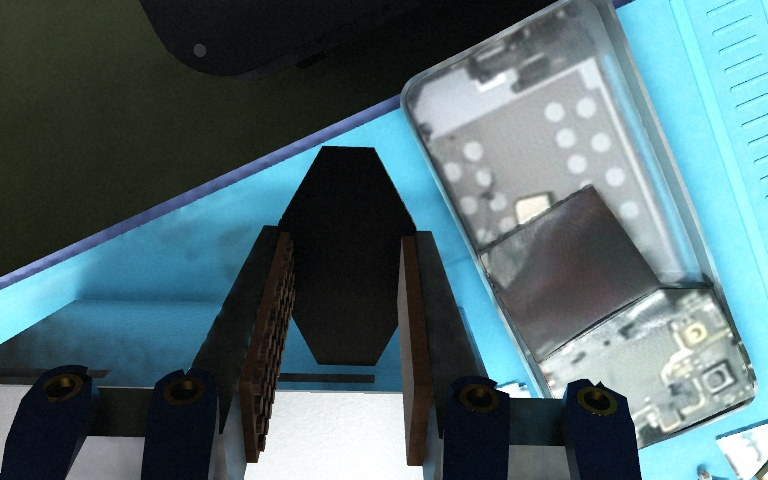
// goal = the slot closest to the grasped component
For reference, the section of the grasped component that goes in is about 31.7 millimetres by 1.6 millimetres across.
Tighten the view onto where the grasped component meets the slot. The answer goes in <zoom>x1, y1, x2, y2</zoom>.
<zoom>150, 60, 570, 480</zoom>
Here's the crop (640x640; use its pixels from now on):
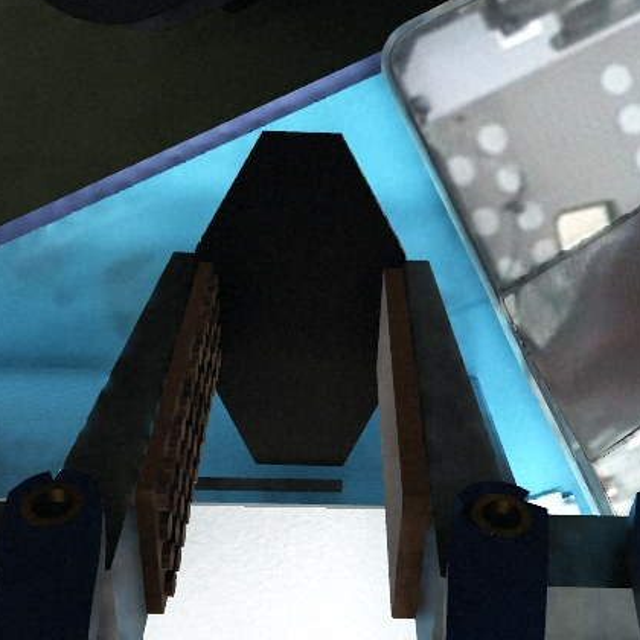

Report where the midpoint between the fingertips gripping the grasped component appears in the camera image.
(299, 319)

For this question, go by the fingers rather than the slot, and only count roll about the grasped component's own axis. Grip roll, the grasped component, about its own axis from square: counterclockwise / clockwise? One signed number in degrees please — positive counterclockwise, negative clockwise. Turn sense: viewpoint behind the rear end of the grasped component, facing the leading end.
-0.9

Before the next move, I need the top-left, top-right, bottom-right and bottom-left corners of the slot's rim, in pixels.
(154, 476), (342, 479), (341, 492), (147, 489)

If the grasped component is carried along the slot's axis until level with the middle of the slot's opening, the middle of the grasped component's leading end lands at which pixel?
(299, 483)

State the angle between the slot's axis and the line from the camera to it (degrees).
64.6

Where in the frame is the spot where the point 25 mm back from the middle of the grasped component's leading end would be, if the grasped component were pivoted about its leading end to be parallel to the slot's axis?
(299, 332)

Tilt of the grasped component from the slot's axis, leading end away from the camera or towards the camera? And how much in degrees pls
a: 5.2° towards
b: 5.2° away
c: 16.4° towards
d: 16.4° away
d

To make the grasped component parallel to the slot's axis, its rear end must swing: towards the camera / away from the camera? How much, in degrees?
16.4° away

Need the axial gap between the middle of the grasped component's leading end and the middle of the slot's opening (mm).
4.2

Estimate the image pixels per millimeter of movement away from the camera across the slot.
2.4

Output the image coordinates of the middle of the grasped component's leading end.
(299, 462)

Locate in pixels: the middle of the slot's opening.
(246, 484)
